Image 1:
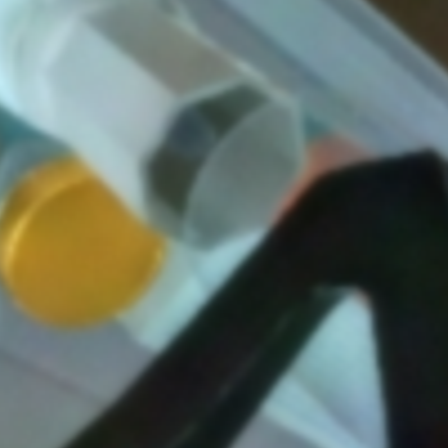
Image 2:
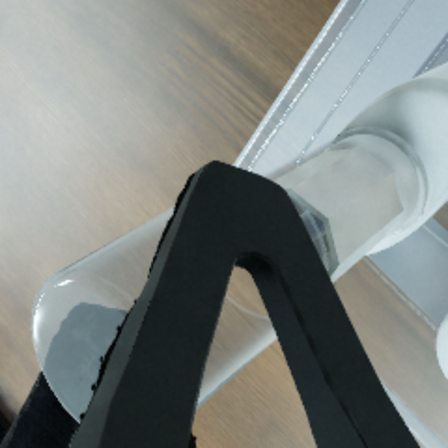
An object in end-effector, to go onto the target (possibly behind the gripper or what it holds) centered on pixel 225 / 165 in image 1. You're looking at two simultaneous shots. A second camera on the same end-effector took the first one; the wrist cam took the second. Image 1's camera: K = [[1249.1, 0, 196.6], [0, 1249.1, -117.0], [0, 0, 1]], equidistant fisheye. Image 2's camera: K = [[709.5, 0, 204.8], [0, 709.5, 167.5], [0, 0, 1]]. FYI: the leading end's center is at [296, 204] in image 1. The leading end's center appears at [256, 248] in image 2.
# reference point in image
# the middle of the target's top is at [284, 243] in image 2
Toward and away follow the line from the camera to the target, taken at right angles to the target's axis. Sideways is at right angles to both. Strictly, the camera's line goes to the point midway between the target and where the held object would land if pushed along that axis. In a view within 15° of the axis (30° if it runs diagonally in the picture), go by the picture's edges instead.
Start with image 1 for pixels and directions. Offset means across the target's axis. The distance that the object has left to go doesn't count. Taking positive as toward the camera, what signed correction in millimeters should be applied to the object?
+3.3 mm

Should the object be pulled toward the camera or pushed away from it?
pulled

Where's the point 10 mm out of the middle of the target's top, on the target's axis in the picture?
[263, 196]

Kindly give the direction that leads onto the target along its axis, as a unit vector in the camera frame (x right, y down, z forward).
[-0.45, -0.21, 0.87]

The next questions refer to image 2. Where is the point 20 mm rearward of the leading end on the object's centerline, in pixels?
[197, 290]

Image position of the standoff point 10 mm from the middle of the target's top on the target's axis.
[259, 261]

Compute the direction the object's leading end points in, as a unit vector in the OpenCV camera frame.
[0.58, -0.29, 0.76]

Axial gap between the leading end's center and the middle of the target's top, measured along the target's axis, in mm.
12.0 mm

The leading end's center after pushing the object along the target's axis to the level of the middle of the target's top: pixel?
[287, 228]

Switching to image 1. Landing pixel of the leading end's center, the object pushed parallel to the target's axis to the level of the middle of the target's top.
[249, 166]

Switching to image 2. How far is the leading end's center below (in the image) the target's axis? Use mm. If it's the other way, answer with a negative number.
-2.4

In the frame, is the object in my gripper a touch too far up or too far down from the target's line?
up
